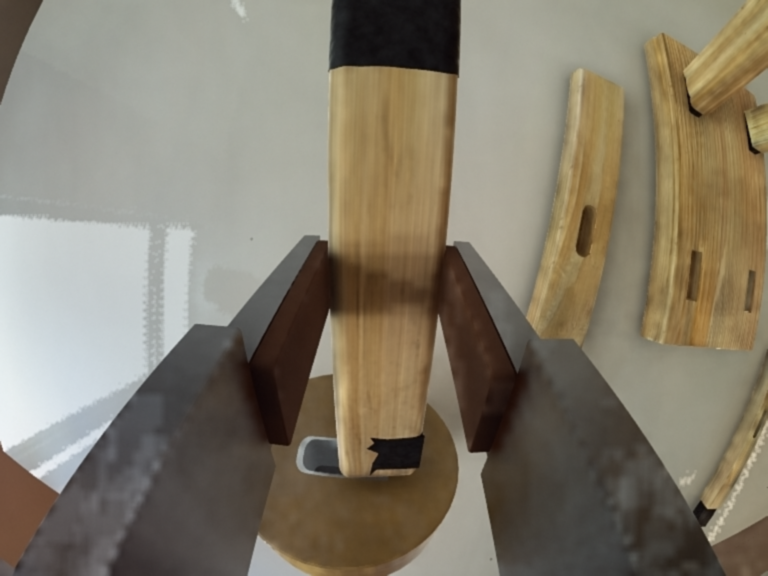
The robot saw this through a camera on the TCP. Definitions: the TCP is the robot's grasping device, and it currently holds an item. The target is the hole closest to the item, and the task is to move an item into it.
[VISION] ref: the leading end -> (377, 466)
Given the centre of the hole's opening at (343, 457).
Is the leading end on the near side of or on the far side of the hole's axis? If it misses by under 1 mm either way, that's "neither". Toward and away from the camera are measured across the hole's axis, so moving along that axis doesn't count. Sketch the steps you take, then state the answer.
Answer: Leading end at (377, 466), hole at (343, 457)
Gap along the axis ≈ 7.4 mm
Pushed straight in, it lands at (377, 475)
Its miss has a component of 18.9 px to the near side
Scale that way ≈ 2.38 px/mm
Offset = 18.9 / 2.38 = 7.9 mm
Answer: near side
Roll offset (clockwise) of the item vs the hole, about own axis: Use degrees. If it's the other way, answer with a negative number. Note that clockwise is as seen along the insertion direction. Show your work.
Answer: Across its leading end, its midline runs from (340, 467) to (414, 464)
Matched to the hole, that would run from (340, 463) to (415, 467)
So it's rolled about 7° counterclockwise
Answer: -7
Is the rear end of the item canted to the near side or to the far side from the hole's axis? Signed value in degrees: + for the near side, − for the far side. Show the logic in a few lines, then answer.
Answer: If it were straight, the item would be seen about 26° from end-on
It's seen about 37° from end-on
Its rear end leans 37 - 26 = 11° to the far side, so its leading end points to the near side
Answer: -11
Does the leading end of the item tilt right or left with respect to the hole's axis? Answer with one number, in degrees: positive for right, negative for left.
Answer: -1
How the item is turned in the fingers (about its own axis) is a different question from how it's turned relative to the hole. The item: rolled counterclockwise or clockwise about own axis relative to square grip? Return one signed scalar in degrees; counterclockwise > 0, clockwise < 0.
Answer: 6
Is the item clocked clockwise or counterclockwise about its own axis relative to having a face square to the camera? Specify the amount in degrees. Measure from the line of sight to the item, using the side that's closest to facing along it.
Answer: counterclockwise, 6 degrees
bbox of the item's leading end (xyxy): [340, 453, 415, 479]
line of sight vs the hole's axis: 28 degrees
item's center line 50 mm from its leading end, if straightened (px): (382, 371)
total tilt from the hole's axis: 11 degrees
